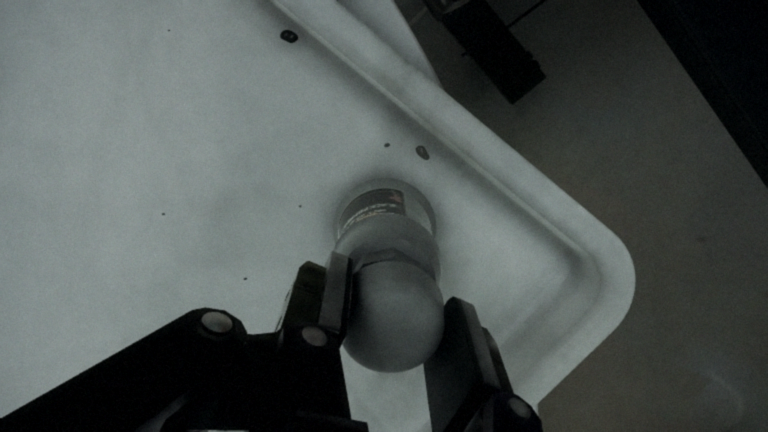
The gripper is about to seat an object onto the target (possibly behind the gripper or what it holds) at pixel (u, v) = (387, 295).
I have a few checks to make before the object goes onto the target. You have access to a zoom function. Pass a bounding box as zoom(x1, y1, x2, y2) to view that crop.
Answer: zoom(310, 200, 470, 360)
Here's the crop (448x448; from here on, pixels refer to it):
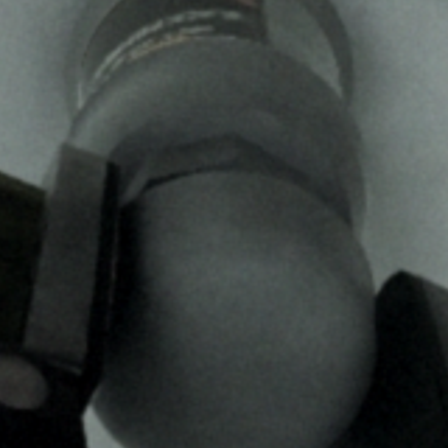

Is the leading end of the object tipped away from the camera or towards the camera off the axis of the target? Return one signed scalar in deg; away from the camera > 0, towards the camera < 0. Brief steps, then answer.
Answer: Leading end at (223, 308)
10 mm back along its center line: (228, 363)
If it were straight, that would be at (225, 357)
The difference has a component of 6.7 px away from the camera
At about 9.37 px/mm, that's 6.7 / 9.37 = 0.7 mm
Its rear end leans asin(0.7 / 10) = 4° that way, so its leading end points towards the camera
Final answer: -4
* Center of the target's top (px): (217, 266)
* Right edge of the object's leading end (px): (374, 299)
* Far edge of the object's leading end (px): (229, 436)
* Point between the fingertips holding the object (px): (217, 291)
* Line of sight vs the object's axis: 31°
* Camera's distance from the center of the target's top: 15.6 cm
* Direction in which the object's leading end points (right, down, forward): [-0.04, -0.35, 0.94]

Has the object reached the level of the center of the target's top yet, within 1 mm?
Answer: No
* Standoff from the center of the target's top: 9.5 mm
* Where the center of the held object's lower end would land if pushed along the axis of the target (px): (221, 268)
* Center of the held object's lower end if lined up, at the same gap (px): (219, 306)
